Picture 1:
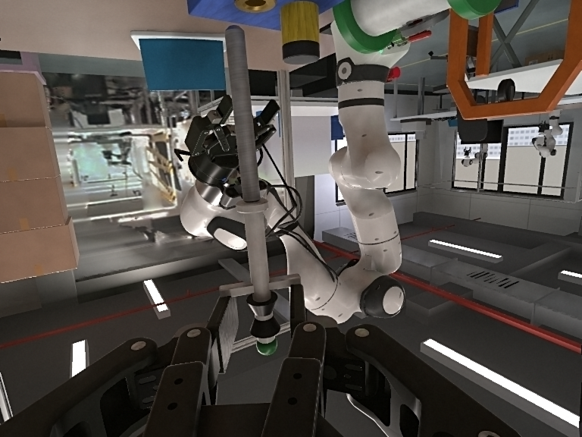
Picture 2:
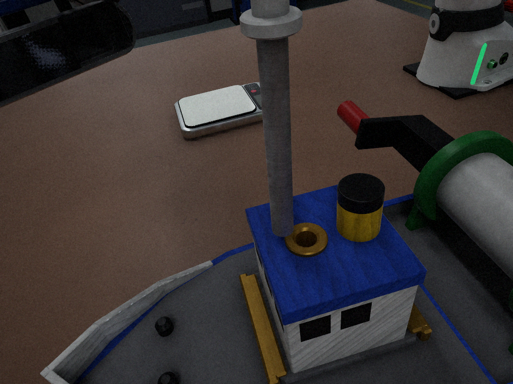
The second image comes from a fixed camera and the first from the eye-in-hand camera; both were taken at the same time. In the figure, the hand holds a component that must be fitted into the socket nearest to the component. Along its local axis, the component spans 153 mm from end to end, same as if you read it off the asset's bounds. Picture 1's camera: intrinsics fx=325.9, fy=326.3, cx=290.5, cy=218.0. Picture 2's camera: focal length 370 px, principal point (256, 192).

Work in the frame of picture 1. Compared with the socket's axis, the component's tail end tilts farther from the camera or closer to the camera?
Farther
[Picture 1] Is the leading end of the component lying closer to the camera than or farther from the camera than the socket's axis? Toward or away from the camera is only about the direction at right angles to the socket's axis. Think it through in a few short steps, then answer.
Picture 1: leading end at (233, 26), socket at (255, 4)
Picture 2: leading end at (283, 232), socket at (306, 237)
Let g be the gap along the axis, d the offset away from picture 1's camera, and s the offset to the right in picture 1
s ≈ -9.4 mm
In picture 1 it looks 7.2 mm out along the axis: 0.94 g + 0.35 d + 0.01 s = 7.2
In picture 2 it looks 2.2 mm out along the axis: 0.67 g - 0.52 d + 0.53 s = 2.2
Solving: g = 8.7 mm, d = -2.6 mm
Answer: Closer
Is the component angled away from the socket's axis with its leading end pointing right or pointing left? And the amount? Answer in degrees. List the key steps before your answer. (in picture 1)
Leading end at (233, 26)
50 mm back along its center line: (246, 152)
If it were straight, that would be at (244, 152)
The difference has a component of 2.7 px right
At about 2.29 px/mm, that's 2.7 / 2.29 = 1.2 mm
Its tail end leans asin(1.2 / 50) = 1° that way, so its leading end points left
Answer: Left, 1 deg
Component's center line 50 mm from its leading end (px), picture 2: (276, 111)
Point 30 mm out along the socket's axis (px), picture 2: (302, 177)
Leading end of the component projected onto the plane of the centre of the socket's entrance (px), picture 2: (284, 247)
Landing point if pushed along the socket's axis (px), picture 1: (231, 2)
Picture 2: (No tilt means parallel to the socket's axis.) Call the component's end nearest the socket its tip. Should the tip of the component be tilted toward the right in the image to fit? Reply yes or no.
yes
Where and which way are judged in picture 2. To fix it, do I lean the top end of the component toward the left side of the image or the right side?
Left side
